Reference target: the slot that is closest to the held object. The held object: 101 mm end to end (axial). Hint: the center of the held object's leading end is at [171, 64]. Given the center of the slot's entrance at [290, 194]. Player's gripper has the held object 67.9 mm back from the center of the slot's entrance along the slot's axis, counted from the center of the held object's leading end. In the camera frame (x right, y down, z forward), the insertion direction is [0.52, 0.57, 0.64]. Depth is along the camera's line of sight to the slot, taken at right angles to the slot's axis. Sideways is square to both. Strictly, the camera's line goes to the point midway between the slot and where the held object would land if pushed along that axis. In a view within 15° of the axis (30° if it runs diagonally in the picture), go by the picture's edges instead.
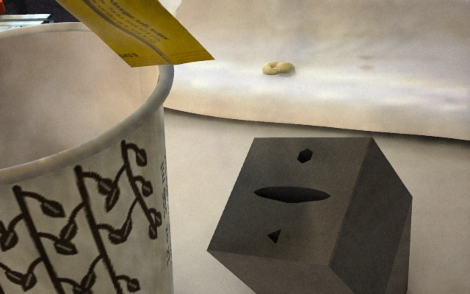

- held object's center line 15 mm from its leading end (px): [133, 28]
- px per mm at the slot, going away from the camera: 2.2
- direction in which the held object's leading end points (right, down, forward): [0.54, 0.50, 0.68]
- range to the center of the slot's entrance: 22.1 cm
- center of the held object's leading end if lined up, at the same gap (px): [168, 57]
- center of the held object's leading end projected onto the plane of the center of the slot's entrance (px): [294, 202]
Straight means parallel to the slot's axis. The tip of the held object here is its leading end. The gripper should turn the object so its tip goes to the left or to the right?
So the tip goes to the left.
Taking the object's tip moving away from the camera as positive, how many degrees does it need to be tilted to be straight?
-3.0°
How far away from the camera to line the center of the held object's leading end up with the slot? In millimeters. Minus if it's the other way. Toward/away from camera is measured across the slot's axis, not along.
+3.6
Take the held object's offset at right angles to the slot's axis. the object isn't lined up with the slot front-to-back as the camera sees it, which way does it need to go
back, away from the camera
